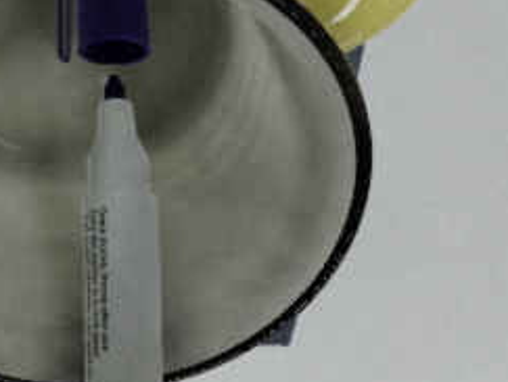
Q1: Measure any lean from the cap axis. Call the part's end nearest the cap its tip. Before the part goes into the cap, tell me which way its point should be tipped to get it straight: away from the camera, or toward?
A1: Toward

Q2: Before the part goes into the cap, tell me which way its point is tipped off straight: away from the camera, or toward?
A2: Away

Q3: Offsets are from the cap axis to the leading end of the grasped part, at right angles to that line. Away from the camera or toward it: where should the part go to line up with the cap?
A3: Toward it

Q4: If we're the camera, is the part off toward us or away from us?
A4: away from us

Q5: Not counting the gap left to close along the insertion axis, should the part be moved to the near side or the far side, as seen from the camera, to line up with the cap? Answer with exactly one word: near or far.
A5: near
